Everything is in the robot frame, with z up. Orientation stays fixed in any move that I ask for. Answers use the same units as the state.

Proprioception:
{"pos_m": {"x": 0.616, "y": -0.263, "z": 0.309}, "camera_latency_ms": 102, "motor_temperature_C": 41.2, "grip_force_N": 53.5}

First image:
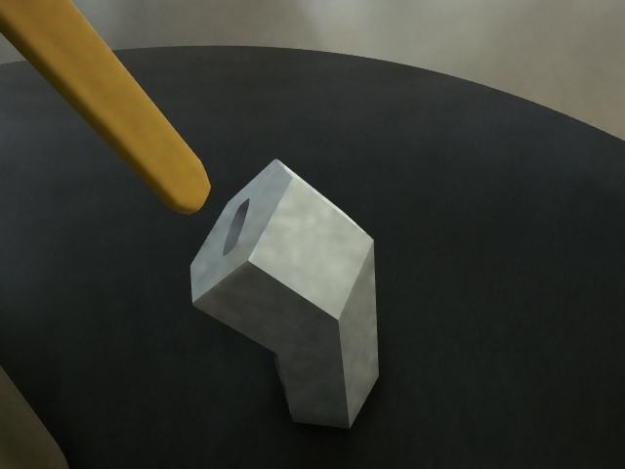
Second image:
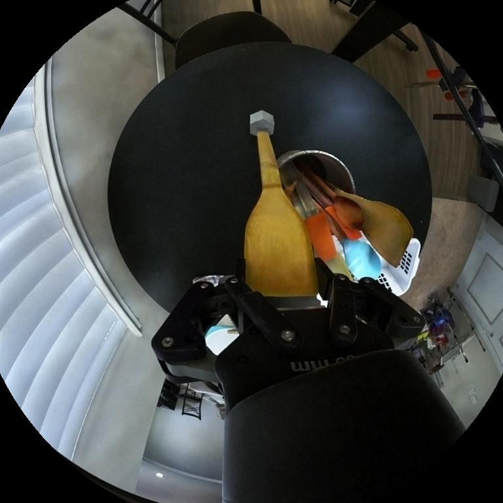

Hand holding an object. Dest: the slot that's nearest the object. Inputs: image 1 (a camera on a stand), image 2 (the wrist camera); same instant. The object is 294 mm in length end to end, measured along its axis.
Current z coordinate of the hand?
0.309

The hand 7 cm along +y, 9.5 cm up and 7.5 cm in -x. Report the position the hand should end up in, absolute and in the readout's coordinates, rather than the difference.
{"x": 0.541, "y": -0.193, "z": 0.404}

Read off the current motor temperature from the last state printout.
41.2 C
